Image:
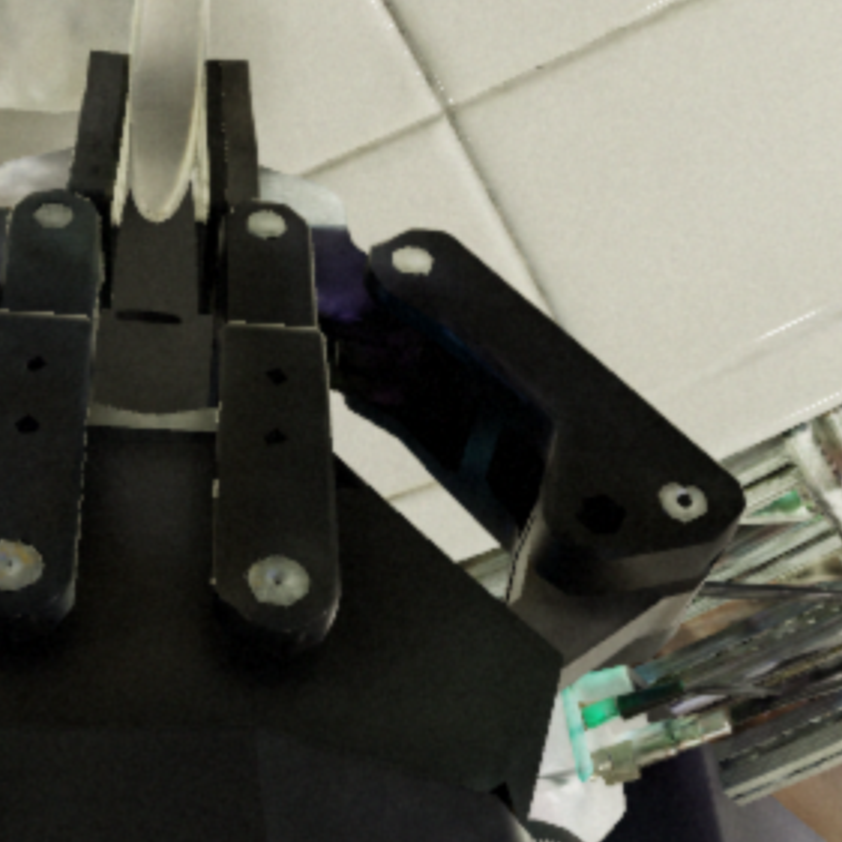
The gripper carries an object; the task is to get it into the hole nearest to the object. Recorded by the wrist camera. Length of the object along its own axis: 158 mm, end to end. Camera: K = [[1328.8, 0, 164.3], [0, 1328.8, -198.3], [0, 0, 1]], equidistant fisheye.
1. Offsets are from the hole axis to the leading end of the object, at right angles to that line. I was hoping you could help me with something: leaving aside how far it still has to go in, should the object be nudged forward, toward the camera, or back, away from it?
forward
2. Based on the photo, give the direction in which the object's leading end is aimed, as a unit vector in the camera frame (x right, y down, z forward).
[-0.07, 0.93, 0.35]
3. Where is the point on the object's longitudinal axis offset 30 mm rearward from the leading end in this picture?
(166, 70)
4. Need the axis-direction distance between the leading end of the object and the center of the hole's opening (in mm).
19.1 mm
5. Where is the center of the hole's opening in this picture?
(148, 316)
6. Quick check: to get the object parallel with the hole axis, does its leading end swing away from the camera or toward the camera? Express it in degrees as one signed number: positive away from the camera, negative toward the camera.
1
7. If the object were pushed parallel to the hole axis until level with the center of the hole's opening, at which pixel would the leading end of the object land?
(149, 300)
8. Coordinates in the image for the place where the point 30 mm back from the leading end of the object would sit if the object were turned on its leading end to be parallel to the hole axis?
(163, 72)
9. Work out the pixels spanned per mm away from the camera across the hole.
3.9
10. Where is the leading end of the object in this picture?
(154, 219)
